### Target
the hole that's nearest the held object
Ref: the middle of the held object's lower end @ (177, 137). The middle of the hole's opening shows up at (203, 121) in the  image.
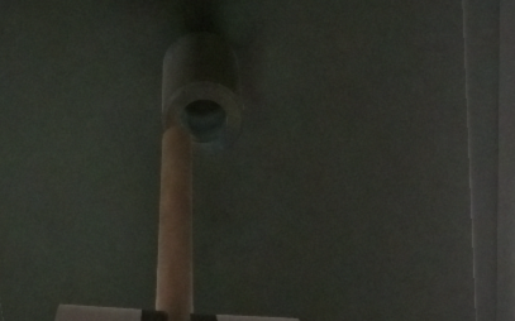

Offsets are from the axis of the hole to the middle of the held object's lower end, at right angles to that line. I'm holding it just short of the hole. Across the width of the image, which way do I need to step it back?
To the right.
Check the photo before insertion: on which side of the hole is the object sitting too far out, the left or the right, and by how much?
The left, 2.4 mm
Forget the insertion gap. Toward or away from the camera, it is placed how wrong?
Too much toward the camera
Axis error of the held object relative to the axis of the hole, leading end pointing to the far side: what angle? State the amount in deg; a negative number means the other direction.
-5
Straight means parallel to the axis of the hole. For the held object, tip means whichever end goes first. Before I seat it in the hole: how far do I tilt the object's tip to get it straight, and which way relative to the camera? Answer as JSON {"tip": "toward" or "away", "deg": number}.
{"tip": "away", "deg": 5}
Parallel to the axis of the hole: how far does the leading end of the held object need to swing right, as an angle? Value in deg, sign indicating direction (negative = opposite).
-1
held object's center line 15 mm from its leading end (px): (175, 241)
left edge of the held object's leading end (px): (162, 138)
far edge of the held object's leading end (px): (177, 150)
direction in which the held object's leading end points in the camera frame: [0.02, -0.47, 0.88]
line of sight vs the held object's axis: 31°
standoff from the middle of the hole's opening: 1.21 cm
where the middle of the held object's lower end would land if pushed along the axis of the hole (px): (176, 82)
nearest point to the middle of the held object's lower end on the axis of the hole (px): (206, 179)
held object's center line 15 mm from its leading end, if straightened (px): (177, 225)
